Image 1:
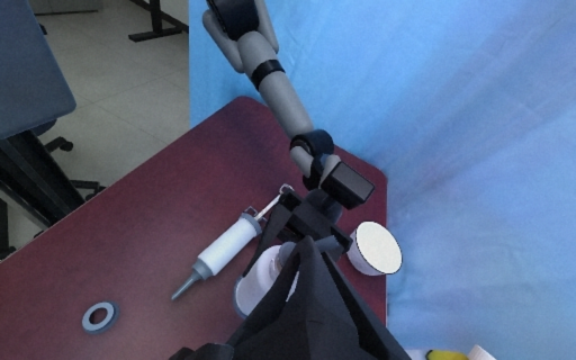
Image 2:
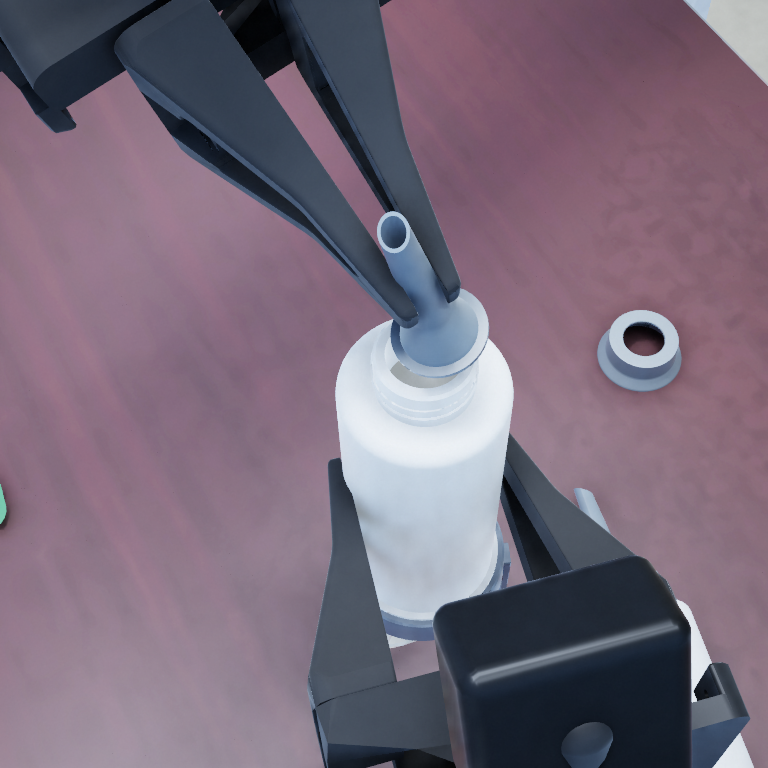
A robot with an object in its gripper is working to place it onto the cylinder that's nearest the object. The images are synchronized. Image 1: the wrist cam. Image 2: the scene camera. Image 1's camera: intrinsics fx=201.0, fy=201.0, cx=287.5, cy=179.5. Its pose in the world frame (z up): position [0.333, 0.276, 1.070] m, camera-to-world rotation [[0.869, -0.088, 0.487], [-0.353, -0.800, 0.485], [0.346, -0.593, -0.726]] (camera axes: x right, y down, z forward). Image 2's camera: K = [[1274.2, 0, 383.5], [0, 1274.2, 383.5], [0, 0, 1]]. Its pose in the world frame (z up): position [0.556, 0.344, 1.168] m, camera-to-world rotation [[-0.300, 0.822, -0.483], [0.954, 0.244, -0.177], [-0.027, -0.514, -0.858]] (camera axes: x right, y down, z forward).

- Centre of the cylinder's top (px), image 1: (288, 265)
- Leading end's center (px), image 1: (291, 257)
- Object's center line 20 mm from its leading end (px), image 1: (307, 250)
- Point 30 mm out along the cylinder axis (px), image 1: (303, 252)
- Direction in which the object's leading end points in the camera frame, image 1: [-0.56, 0.47, 0.68]
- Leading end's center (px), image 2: (439, 332)
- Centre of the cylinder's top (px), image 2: (425, 353)
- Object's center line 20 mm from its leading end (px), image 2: (422, 293)
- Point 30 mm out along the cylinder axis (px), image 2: (425, 278)
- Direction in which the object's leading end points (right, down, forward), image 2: [0.23, 0.37, 0.90]
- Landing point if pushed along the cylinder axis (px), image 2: (439, 355)
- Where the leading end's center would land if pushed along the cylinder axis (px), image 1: (286, 261)

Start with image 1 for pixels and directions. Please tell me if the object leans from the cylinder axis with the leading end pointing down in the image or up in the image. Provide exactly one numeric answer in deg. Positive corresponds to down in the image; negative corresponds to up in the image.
-4

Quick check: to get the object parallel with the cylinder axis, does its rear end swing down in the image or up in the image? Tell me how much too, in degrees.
4° up

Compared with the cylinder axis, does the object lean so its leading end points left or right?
Left

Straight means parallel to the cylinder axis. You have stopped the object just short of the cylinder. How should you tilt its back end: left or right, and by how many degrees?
Left, 14°

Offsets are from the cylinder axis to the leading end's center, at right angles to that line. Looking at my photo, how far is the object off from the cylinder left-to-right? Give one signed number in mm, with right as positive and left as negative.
-1.6 mm

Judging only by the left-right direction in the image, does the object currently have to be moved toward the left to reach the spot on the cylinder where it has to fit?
No

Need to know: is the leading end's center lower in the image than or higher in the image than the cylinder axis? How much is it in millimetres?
3.0 mm higher

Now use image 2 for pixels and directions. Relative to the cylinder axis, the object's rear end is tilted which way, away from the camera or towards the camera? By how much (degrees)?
9° towards

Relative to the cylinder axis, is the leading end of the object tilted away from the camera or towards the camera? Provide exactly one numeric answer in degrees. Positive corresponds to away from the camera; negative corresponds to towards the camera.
9
